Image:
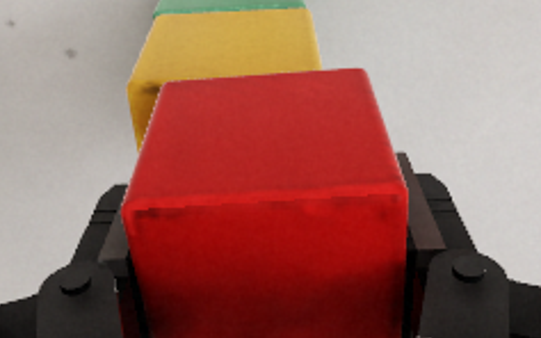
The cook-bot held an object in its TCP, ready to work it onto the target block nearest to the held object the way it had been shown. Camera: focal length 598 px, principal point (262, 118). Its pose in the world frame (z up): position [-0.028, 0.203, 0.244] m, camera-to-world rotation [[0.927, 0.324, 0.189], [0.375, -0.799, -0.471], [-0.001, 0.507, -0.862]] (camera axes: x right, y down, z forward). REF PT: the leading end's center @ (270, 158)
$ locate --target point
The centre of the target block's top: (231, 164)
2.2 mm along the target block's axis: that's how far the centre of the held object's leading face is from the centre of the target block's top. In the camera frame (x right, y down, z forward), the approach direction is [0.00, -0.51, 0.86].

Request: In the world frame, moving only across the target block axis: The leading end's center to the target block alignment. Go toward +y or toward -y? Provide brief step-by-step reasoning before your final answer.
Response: Move to the right ≈ -9.7 mm, along [0.94, 0.34, 0.00]
Move further from the camera ≈ 3.9 mm, along [0.34, -0.94, 0.00]
y: -9.7 × 0.34 + 3.9 × -0.94 = -7.0 mm
So: -y

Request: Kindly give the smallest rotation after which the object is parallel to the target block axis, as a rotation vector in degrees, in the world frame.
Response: [0, 0, 0]

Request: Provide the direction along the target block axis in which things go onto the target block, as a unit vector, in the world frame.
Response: [0.00, 0.00, -1.00]

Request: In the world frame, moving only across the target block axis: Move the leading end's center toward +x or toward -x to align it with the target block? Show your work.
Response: Move to the right ≈ -9.7 mm, along [0.94, 0.34, 0.00]
Move further from the camera ≈ 3.9 mm, along [0.34, -0.94, 0.00]
x: -9.7 × 0.94 + 3.9 × 0.34 = -7.8 mm
So: -x

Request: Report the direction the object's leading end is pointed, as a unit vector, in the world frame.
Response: [0.01, 0.00, -1.00]

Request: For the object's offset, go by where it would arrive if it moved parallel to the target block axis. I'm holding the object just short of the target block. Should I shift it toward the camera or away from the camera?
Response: I should shift it away from the camera.
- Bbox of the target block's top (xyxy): [124, 77, 324, 238]
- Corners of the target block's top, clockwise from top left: (124, 86), (324, 77), (324, 232), (152, 238)
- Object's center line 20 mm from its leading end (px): (271, 209)
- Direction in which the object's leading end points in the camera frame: [0.01, -0.50, 0.86]
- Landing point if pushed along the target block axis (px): (270, 152)
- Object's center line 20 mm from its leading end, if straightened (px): (272, 210)
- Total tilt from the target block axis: 0°
